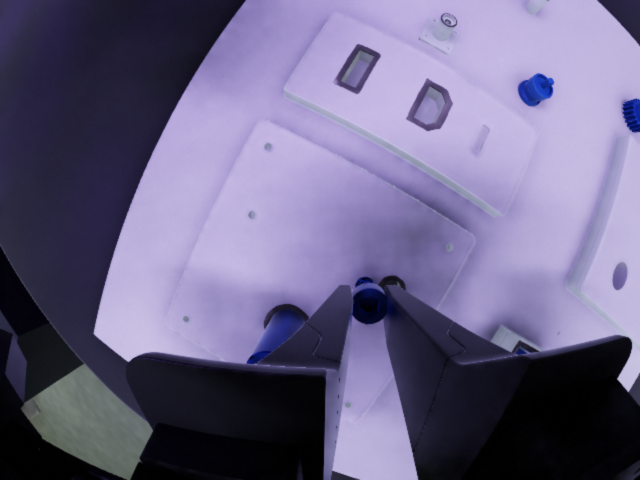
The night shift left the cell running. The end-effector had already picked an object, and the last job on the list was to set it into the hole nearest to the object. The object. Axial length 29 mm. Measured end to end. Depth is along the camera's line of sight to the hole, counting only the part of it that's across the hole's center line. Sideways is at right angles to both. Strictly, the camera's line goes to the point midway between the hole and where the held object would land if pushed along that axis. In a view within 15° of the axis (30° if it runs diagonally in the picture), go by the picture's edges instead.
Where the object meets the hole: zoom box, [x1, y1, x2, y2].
[300, 230, 420, 350]
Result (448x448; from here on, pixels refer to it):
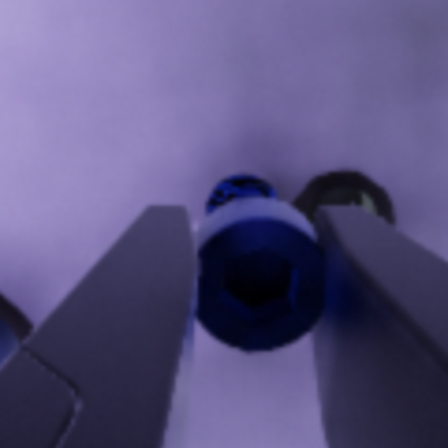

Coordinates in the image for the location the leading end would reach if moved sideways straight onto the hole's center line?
x=346, y=231

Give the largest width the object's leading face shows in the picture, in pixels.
73 px

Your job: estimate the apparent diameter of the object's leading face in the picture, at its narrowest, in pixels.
70 px

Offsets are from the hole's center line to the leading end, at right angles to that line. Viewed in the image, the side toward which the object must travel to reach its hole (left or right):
Right

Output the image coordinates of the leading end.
x=242, y=208

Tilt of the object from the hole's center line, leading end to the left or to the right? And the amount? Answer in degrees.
right, 3°

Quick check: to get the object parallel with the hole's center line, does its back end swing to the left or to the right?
right

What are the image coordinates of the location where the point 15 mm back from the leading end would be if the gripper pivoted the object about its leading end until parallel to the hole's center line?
x=256, y=244

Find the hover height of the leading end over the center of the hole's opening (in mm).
3.0 mm

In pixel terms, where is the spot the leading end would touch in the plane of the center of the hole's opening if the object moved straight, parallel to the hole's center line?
x=240, y=201

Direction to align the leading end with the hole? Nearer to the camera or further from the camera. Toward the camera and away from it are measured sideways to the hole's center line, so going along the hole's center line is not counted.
further

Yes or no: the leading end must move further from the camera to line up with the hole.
yes

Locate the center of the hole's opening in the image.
x=342, y=224
